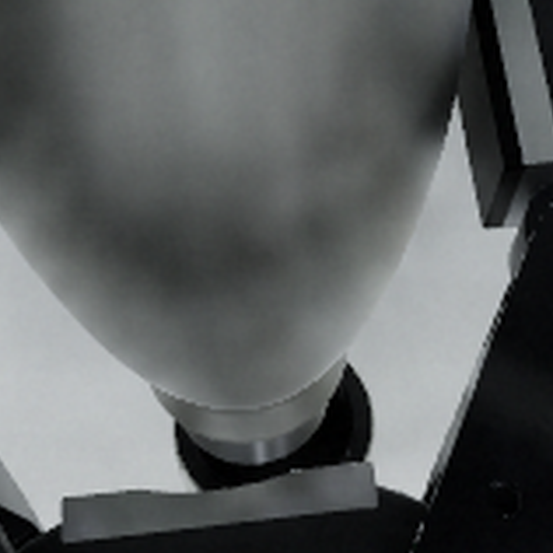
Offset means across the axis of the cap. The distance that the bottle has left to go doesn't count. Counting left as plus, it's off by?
4 mm
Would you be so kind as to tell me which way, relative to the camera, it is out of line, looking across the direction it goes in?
Away from the camera
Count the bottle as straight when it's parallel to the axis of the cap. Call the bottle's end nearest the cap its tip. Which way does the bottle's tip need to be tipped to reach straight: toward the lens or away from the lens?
Toward the lens, by 5°.
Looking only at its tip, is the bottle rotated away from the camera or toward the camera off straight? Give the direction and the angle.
Away from the camera, 5°
